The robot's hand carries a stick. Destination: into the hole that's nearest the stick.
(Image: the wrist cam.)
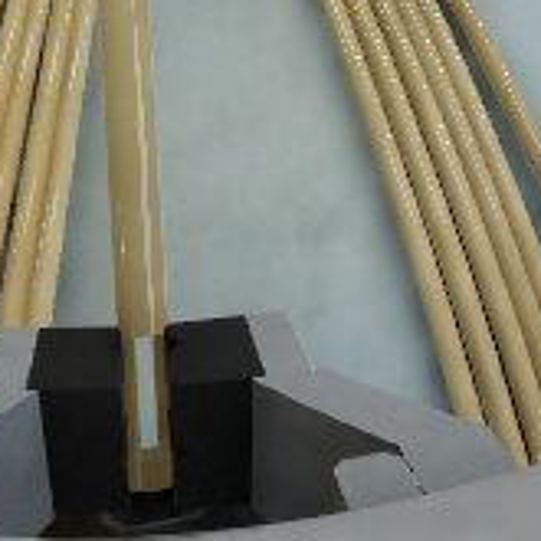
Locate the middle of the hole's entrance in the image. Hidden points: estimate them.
(153, 500)

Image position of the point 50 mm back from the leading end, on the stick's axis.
(128, 96)

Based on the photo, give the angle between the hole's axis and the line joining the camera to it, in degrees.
54 degrees

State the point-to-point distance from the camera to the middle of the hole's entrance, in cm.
10.4 cm

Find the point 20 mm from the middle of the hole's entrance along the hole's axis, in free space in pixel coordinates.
(132, 373)

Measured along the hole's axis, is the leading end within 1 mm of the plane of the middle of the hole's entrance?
No

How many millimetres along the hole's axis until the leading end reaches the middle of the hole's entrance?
4.1 mm

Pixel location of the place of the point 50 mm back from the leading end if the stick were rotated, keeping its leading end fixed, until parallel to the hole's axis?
(92, 101)

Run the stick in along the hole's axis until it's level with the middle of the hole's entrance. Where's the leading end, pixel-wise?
(155, 508)

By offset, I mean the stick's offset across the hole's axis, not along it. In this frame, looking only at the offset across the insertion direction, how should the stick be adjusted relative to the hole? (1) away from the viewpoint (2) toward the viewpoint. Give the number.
1

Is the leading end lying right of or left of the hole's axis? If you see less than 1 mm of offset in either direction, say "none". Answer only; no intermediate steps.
none

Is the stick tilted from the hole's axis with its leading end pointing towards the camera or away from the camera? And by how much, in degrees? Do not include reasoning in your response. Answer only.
Towards, 4 degrees

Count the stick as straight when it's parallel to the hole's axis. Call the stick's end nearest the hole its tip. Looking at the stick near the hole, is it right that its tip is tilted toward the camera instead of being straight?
Yes

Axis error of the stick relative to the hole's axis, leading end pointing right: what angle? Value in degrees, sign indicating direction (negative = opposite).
-5

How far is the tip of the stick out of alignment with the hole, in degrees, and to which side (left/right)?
5 degrees, left
